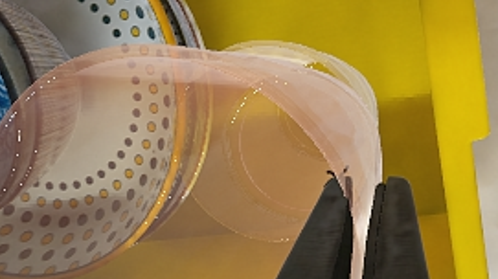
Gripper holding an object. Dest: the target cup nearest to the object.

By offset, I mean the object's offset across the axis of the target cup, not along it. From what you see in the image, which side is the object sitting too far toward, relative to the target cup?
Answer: The right
